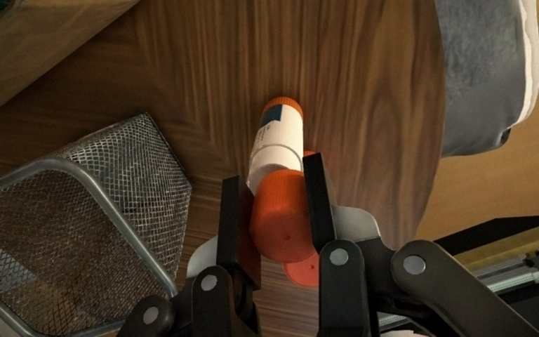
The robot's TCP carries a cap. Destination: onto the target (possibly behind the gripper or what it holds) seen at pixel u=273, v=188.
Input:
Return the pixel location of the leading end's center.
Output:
(288, 197)
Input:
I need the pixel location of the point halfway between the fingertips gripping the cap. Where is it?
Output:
(279, 182)
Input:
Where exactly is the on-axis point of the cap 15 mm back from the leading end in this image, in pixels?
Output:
(287, 220)
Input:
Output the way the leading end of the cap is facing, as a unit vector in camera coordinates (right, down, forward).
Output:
[0.08, -0.52, 0.85]
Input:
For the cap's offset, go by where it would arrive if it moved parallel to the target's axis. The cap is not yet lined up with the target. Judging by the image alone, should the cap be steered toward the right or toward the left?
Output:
Toward the left
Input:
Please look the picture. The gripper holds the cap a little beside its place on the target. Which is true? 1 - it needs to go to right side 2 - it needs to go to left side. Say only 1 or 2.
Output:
2
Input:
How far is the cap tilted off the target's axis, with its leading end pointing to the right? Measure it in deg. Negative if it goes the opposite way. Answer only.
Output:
0
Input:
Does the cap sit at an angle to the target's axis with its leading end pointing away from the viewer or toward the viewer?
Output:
Toward
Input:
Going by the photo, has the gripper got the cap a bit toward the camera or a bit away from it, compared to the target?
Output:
A bit toward the camera, 2.2 mm.
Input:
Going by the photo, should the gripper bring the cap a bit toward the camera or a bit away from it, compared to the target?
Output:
A bit away from the camera, 2.2 mm.
